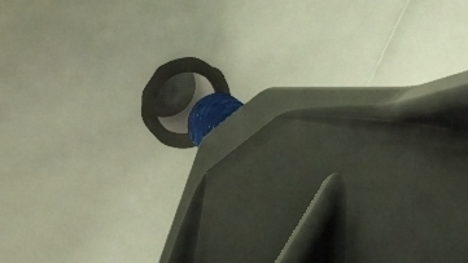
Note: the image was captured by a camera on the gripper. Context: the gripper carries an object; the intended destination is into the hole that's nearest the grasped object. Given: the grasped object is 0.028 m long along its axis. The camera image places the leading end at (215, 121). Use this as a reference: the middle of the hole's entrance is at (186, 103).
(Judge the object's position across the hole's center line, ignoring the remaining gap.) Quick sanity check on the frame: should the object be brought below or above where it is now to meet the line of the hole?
Above

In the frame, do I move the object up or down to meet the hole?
up

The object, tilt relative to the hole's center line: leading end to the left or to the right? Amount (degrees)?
right, 1°

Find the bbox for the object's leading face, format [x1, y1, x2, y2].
[185, 91, 244, 151]

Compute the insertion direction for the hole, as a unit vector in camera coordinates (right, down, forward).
[-0.40, -0.28, 0.87]

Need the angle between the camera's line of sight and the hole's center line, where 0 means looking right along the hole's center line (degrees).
23°

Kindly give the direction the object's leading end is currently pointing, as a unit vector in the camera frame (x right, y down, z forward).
[-0.39, -0.27, 0.88]

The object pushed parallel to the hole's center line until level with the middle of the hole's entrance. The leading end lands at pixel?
(203, 112)

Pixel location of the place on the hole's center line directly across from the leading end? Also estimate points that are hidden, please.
(198, 113)

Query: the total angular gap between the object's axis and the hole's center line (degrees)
1°
